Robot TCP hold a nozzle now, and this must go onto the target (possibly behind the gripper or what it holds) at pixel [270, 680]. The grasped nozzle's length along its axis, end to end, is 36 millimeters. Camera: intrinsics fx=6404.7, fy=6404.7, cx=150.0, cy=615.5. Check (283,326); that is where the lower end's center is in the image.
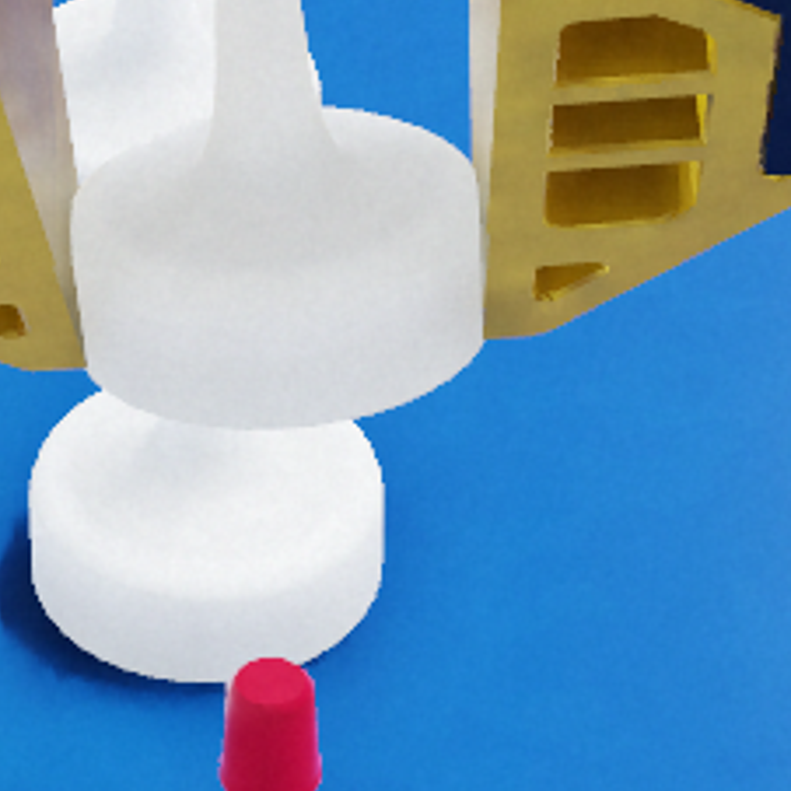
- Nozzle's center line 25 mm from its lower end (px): (259,33)
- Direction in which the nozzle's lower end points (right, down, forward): [0.08, 0.85, 0.52]
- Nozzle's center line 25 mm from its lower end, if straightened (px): (284,64)
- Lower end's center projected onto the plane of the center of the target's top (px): (283,697)
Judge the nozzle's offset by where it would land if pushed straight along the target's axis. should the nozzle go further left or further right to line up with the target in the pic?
further left
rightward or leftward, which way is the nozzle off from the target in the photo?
rightward
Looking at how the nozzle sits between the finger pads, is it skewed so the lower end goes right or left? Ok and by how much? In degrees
0°
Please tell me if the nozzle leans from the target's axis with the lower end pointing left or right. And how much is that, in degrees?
Right, 4°
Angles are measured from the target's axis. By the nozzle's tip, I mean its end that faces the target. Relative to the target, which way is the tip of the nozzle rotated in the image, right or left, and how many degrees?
Right, 4 degrees
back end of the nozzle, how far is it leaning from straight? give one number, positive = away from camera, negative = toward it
+11°
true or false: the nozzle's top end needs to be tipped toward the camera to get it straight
true
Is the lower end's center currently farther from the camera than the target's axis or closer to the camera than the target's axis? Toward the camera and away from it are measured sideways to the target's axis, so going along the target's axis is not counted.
Closer
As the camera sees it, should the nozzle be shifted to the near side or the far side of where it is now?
the far side
